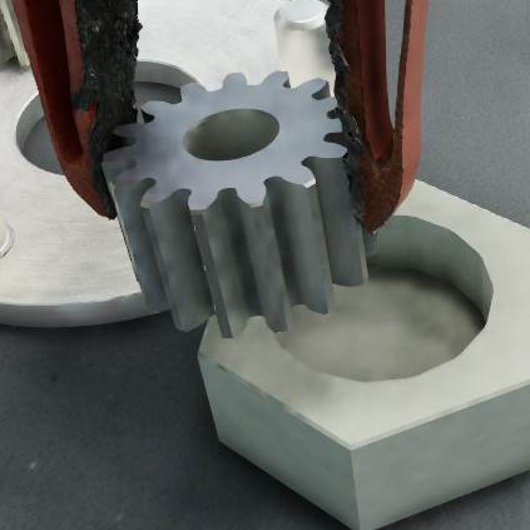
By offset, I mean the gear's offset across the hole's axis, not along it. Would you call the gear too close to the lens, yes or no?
Yes
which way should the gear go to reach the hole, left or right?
right
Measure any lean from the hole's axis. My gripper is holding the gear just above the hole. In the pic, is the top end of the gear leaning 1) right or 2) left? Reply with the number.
2
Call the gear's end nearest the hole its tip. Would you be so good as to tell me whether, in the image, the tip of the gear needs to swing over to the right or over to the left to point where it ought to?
It needs to swing 2.0° over to the left.
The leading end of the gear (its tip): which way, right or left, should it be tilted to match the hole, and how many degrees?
Left, 2.0°
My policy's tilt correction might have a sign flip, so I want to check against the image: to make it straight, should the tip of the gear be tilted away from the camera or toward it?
The tip should be tilted away from the camera.
